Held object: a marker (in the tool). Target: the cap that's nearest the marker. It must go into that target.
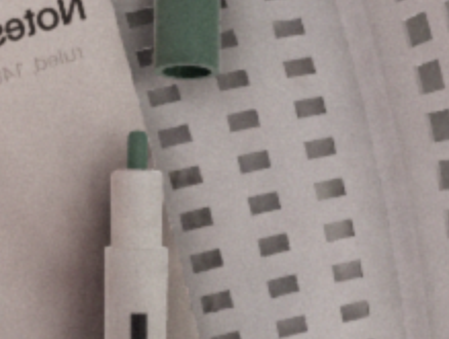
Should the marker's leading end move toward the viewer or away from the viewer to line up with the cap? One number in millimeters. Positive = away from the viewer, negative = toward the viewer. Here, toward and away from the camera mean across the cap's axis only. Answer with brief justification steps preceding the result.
Leading end at (137, 129), cap at (186, 71)
Gap along the axis ≈ 14.2 mm
Pushed straight in, it lands at (138, 60)
Its miss has a component of 11.3 px toward the viewer
Scale that way ≈ 1.31 px/mm
Offset = 11.3 / 1.31 = 8.6 mm
Answer: 8.6
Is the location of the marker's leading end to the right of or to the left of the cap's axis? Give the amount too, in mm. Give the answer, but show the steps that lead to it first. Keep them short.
Leading end at (137, 129), cap at (186, 71)
Gap along the axis ≈ 14.2 mm
Pushed straight in, it lands at (138, 60)
Its miss has a component of 48.2 px to the left
Scale that way ≈ 5.02 px/mm
Offset = 48.2 / 5.02 = 9.6 mm
Answer: left, 9.6 mm
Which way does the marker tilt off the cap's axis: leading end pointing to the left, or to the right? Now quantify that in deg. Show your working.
Leading end at (137, 129)
30 mm back along its center line: (135, 282)
If it were straight, that would be at (136, 283)
The difference has a component of 0.8 px to the left
At about 5.12 px/mm, that's 0.8 / 5.12 = 0.2 mm
Its rear end leans asin(0.2 / 30) = 0° that way
Answer: 0°
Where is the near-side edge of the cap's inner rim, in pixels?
(187, 65)
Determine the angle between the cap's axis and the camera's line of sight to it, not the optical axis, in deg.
75°
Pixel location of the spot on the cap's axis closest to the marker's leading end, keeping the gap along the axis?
(186, 137)
